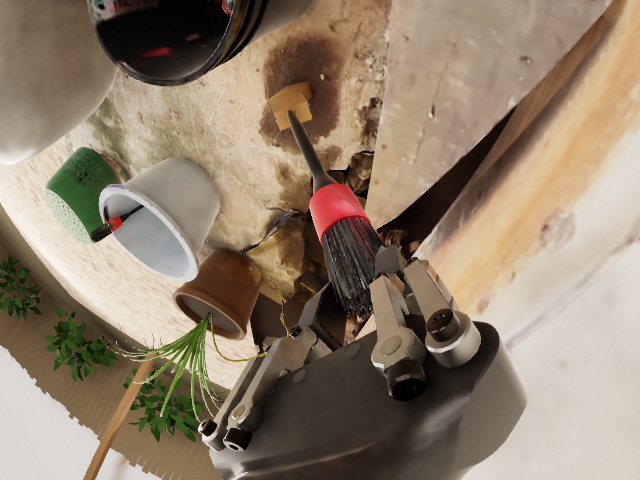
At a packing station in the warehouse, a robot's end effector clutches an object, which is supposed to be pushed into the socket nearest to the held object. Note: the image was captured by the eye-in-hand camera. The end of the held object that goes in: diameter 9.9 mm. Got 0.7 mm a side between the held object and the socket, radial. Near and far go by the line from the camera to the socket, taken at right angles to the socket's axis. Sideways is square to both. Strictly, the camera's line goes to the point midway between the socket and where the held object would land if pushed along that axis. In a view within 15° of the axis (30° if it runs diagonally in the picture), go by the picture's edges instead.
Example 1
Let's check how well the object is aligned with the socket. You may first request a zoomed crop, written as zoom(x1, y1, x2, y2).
zoom(230, 70, 330, 170)
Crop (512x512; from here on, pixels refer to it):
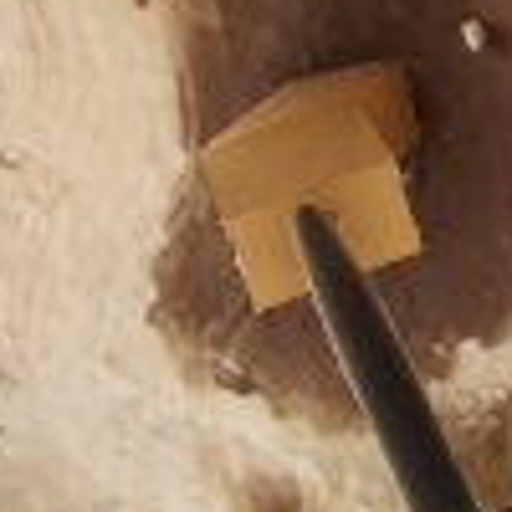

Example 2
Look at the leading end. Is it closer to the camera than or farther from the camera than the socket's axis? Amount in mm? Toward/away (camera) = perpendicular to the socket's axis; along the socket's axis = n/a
closer, 7.2 mm

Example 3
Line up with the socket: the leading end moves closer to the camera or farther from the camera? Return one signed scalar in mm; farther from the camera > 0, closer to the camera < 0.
7.2

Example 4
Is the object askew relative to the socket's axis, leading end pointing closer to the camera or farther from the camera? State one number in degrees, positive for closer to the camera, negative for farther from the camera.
4

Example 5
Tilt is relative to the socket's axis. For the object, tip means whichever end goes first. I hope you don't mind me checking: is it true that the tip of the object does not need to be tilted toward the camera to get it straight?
Yes
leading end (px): (303, 210)
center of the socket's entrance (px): (316, 232)
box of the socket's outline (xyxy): [289, 207, 343, 257]
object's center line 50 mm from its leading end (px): (359, 326)
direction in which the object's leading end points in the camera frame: [-0.27, -0.74, 0.62]
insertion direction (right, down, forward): [-0.25, -0.70, 0.67]

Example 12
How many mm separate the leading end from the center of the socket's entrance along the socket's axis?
Hard to tell from this far: roughly 0 to 16 mm. A closer look would help.
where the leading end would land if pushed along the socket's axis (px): (301, 204)
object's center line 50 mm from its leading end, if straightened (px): (353, 311)
